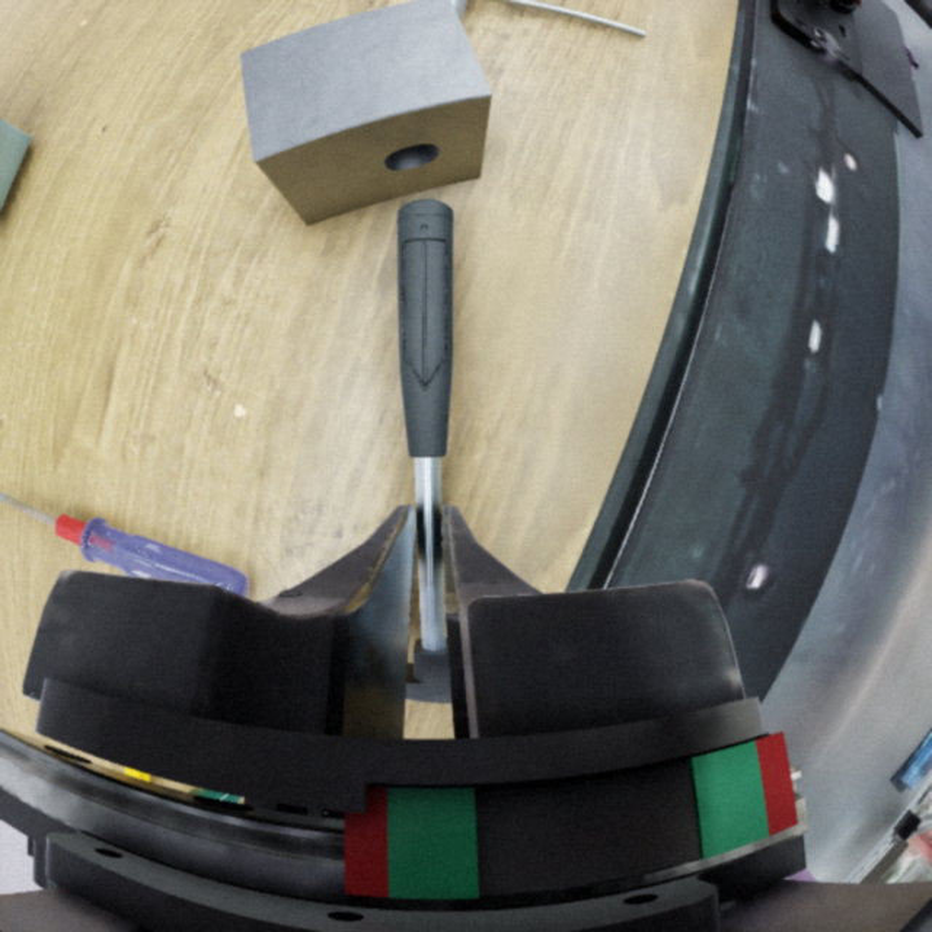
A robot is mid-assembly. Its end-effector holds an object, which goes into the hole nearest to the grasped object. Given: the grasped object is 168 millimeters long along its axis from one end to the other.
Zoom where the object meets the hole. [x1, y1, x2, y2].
[320, 80, 630, 390]
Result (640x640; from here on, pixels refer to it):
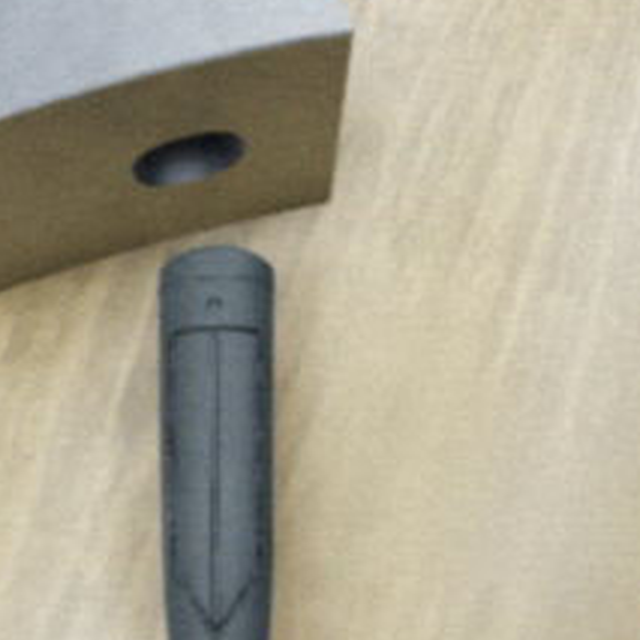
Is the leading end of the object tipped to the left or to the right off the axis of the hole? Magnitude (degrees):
15 degrees right
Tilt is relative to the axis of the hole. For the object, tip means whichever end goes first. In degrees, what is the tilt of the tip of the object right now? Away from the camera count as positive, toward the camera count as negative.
+2°
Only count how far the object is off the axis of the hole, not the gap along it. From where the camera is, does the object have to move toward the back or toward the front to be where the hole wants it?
front
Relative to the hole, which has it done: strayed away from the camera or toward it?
away
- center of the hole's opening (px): (189, 159)
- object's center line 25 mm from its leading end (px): (216, 404)
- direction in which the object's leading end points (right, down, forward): [-0.01, -1.00, -0.10]
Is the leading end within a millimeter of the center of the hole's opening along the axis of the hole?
no
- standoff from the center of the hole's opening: 19.8 mm
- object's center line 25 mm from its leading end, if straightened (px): (257, 399)
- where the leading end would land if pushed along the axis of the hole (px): (188, 165)
